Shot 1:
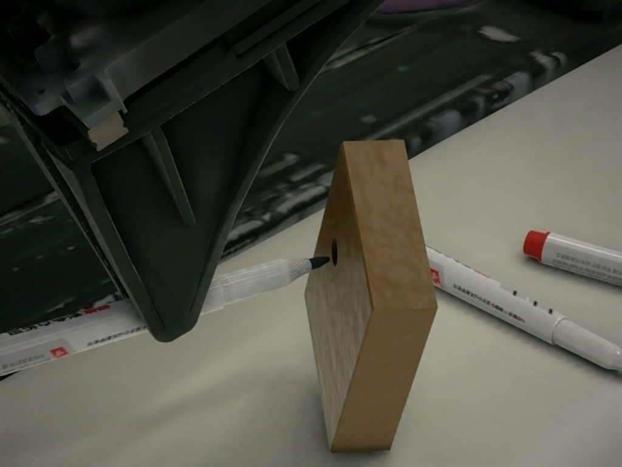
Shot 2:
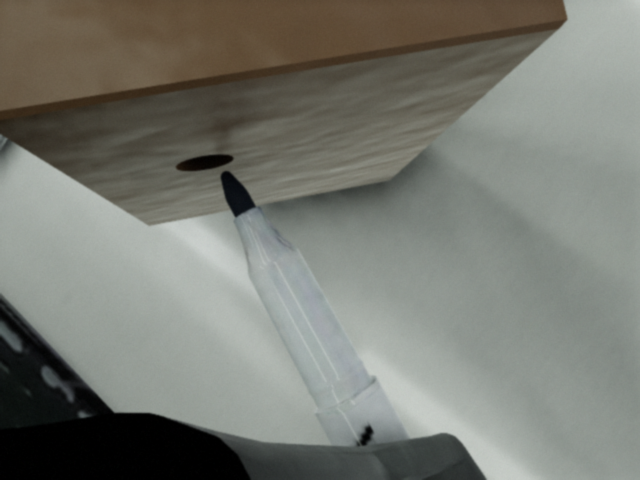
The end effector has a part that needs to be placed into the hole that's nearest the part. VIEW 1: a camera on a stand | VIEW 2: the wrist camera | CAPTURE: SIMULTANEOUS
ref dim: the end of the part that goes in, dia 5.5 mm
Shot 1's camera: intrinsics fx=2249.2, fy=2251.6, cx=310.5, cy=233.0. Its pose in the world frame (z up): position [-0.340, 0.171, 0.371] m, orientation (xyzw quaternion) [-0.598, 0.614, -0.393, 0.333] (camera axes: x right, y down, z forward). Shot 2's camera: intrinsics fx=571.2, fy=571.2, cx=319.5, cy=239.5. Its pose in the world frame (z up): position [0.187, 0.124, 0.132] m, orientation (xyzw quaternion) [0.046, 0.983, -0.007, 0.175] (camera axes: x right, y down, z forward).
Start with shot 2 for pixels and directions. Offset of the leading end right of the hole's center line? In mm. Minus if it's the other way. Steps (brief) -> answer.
Leading end at (223, 171), hole at (205, 163)
Gap along the axis ≈ 1.8 mm
Pushed straight in, it lands at (221, 159)
Its miss has a component of 16.7 px right
Scale that way ≈ 7.05 px/mm
Offset = 16.7 / 7.05 = 2.4 mm
Answer: 2.4

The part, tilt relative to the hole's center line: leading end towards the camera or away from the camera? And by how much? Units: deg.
3 degrees away

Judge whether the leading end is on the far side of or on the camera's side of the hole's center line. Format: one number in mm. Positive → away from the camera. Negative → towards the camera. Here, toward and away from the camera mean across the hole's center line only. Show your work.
Shot 2: leading end at (223, 171), hole at (205, 163)
Shot 1: leading end at (329, 258), hole at (334, 252)
Let g be the gap along the axis, d the offset away from shot 2's camera, and s the offset to the right in shot 2
s ≈ 2.4 mm
In shot 2 it looks 1.7 mm out along the axis: 0.97 g + 0.24 d = 1.7
In shot 1 it looks 1.8 mm across the axis (down is positive): 0.53 d + 0.85 s = 1.8
Solving: g = 1.9 mm, d = -0.5 mm
Answer: -0.5

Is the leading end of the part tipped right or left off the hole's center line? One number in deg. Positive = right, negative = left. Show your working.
Leading end at (223, 171)
30 mm back along its center line: (325, 357)
If it were straight, that would be at (264, 379)
The difference has a component of 62.9 px right
At about 7.16 px/mm, that's 62.9 / 7.16 = 8.8 mm
Its rear end leans asin(8.8 / 30) = 17° that way, so its leading end points left
Answer: -17

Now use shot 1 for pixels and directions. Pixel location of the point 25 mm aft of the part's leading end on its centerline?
(251, 281)

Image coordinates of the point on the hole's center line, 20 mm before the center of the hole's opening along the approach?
(266, 254)

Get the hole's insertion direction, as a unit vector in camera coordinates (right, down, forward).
[0.98, -0.04, 0.19]

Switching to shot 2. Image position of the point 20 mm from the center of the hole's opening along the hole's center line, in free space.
(231, 300)

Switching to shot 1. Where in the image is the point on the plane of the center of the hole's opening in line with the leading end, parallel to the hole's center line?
(335, 258)
